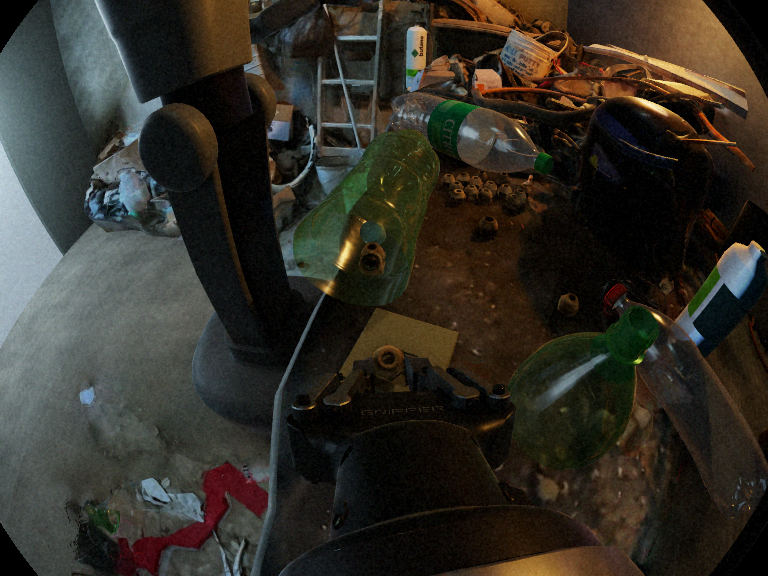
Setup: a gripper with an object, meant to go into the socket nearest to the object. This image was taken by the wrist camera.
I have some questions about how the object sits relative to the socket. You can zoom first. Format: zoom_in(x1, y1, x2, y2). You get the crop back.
zoom_in(340, 300, 440, 400)
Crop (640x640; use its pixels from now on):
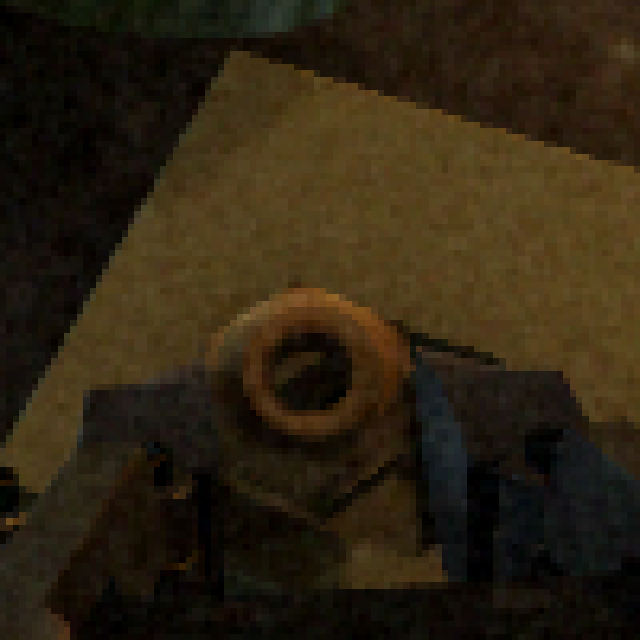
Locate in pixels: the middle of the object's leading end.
(307,416)
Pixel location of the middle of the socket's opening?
(395,435)
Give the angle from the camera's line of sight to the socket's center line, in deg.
28
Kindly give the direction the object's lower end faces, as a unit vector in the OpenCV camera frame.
[-0.02, 0.50, 0.86]
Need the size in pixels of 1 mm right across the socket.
8.3
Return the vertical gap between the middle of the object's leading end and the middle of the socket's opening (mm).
3.4
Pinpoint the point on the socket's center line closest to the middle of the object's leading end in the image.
(395,422)
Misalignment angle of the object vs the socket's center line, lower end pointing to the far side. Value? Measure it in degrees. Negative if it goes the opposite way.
13
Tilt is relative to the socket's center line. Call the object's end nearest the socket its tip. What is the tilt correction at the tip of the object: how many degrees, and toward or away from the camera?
13° toward the camera
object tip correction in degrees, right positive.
4
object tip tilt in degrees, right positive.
-4
